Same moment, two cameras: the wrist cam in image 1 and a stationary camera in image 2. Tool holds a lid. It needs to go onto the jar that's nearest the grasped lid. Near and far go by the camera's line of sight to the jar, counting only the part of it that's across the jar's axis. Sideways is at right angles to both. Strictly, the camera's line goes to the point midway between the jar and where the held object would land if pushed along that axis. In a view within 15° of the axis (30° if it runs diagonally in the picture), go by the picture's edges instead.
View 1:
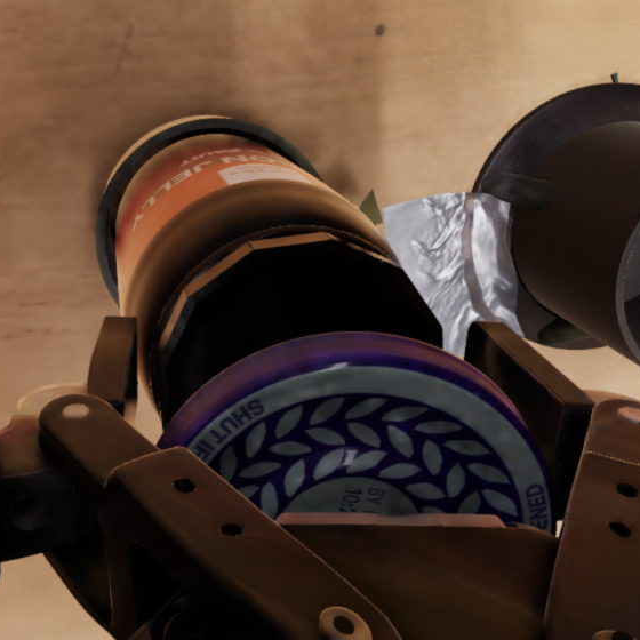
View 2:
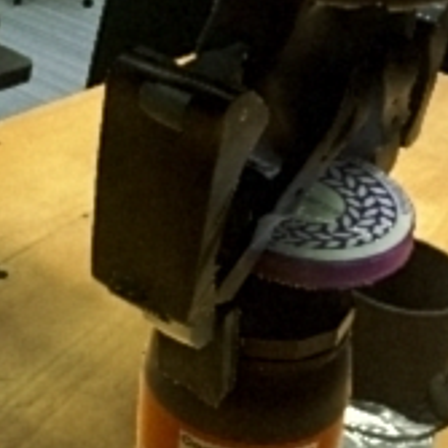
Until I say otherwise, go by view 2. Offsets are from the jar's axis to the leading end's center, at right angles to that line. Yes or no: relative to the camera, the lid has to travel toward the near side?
No

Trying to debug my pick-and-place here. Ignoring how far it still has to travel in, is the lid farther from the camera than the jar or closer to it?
Closer

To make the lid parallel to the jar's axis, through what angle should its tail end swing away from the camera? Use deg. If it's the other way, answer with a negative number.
6

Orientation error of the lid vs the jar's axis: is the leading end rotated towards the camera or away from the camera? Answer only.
Away

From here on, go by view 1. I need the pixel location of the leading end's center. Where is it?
(339, 513)

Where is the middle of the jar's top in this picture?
(304, 383)

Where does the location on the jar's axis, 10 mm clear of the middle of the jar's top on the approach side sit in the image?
(318, 407)

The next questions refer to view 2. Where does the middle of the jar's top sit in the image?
(261, 283)

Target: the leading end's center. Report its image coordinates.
(302, 216)

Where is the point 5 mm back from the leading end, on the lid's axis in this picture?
(304, 202)

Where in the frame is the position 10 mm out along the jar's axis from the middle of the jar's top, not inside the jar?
(266, 256)

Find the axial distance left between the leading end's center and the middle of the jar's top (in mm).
28.6 mm

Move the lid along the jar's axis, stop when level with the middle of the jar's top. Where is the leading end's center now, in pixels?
(286, 297)

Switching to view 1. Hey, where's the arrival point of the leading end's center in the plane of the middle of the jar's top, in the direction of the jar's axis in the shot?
(295, 427)

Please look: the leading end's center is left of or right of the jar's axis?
Left

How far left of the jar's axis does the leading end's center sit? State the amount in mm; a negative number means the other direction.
5.9
